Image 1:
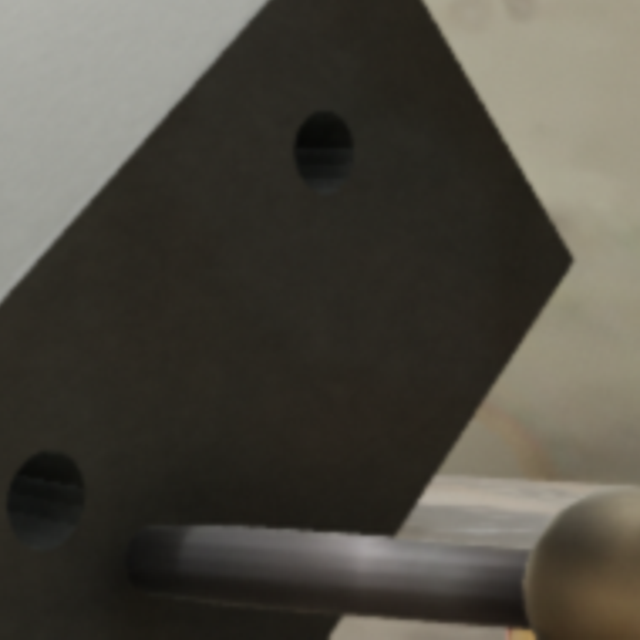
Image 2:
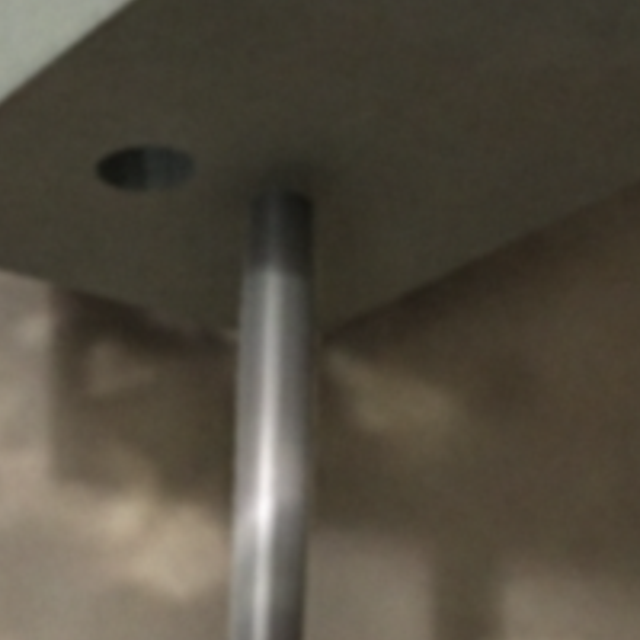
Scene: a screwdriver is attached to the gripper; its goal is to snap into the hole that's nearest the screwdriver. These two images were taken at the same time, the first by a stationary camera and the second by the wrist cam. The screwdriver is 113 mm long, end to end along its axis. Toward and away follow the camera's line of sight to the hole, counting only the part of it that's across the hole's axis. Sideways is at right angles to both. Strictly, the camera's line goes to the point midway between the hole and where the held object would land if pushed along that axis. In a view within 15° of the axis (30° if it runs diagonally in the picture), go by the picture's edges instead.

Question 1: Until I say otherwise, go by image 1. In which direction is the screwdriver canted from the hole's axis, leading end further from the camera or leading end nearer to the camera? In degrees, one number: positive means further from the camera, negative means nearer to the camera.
+4
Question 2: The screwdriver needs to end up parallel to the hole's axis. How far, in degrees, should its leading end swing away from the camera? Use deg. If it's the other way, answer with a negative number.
-4
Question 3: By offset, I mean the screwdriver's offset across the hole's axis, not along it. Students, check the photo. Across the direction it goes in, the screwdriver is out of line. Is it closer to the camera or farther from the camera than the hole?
Farther
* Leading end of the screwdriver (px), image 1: (143, 558)
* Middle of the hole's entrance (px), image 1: (46, 499)
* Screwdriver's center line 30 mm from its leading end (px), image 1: (467, 583)
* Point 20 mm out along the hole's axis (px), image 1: (252, 544)
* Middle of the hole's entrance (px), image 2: (146, 169)
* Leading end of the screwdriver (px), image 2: (282, 196)
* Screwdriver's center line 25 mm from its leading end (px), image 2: (274, 557)
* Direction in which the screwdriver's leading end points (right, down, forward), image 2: [0.04, -0.96, 0.28]
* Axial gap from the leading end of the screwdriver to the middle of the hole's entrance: 0.1 cm
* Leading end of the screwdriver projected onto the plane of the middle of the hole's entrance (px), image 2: (281, 185)
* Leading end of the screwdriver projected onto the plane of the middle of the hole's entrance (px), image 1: (135, 557)
